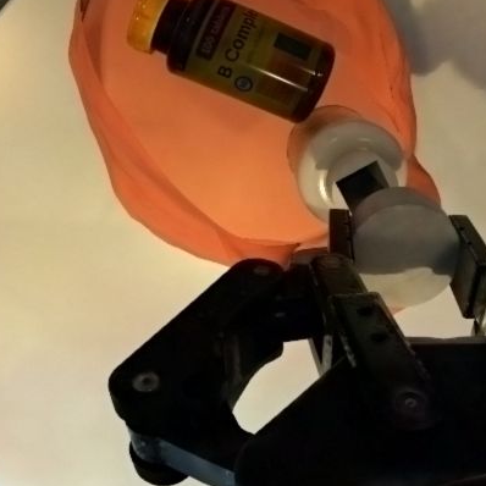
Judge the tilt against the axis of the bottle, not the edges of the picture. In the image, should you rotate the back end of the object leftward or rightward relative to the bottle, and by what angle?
Rightward, 9.9°

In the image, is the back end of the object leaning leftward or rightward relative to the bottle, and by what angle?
Leftward, 9.9°

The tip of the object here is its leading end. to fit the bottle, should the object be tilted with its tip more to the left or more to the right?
left

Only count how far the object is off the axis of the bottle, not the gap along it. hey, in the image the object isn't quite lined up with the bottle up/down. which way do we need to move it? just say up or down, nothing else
up

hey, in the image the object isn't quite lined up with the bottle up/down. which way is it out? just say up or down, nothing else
down

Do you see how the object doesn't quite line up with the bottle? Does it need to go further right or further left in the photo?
It needs to go further left.

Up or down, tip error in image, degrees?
Up 3.1°

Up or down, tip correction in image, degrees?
Down 3.1°
